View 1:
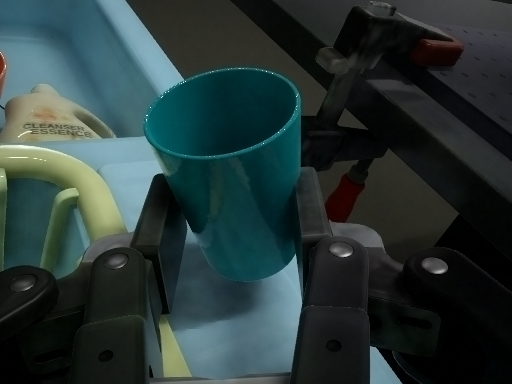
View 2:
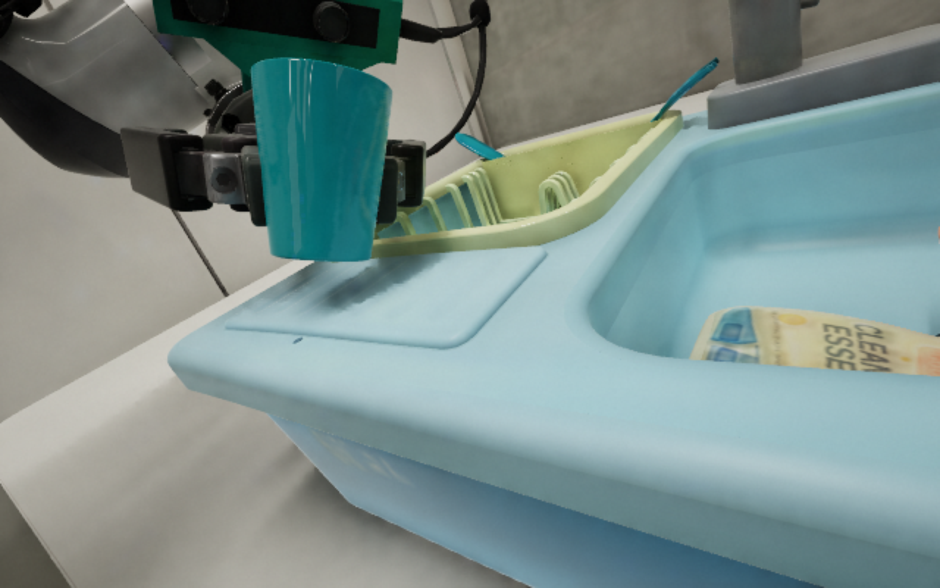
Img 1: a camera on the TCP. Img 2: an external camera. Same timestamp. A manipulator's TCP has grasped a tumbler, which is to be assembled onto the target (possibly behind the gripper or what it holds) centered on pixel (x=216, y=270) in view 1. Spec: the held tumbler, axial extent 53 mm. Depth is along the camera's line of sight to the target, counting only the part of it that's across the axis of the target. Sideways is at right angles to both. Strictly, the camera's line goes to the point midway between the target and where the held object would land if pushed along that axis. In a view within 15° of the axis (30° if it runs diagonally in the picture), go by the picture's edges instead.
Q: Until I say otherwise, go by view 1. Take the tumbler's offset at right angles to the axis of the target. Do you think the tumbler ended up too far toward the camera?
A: No
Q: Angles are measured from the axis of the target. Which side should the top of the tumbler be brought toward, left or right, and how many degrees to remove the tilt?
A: Right, 25°
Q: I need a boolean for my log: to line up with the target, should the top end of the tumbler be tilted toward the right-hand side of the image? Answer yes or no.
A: yes
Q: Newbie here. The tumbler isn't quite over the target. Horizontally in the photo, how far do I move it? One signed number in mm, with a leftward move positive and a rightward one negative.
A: +7.4 mm
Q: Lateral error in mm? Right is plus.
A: 7.4 mm
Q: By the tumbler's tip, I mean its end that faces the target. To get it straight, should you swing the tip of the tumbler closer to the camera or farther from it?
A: closer
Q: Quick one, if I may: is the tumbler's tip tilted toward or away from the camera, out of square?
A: Away
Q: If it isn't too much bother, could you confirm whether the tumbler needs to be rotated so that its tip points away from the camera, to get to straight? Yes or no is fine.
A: No
